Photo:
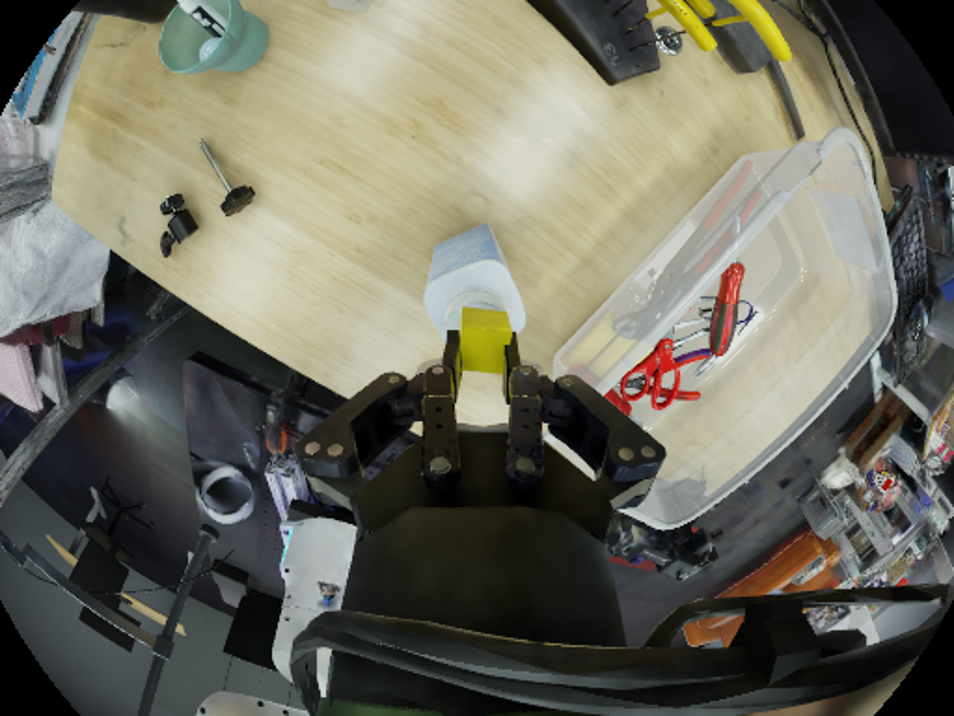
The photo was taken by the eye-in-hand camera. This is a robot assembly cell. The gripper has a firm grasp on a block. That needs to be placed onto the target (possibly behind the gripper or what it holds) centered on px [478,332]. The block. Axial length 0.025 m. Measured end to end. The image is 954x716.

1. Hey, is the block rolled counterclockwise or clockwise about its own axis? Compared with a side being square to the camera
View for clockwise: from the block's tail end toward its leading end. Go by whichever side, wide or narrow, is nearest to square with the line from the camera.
clockwise

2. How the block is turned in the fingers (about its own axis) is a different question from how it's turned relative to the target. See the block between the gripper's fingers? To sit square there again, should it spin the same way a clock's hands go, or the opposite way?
It should spin the opposite way to a clock's hands, by 8°.

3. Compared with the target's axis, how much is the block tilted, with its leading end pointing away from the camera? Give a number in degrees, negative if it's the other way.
+1

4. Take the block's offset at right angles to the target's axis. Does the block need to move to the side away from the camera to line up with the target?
Yes

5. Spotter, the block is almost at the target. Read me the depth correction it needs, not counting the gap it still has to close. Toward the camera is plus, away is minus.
-3.7 mm

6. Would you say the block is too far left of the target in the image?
No

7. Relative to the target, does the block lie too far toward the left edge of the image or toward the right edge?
It lies too far toward the right edge.

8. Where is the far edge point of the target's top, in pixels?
(480, 361)

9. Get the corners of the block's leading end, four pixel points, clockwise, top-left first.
(462, 305), (507, 311), (499, 350), (456, 345)

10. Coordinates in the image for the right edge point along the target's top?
(512, 329)

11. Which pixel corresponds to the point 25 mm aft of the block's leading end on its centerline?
(483, 351)

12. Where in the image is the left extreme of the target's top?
(444, 335)

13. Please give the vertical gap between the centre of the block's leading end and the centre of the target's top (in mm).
3.0 mm

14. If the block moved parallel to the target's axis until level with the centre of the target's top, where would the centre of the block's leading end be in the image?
(481, 326)
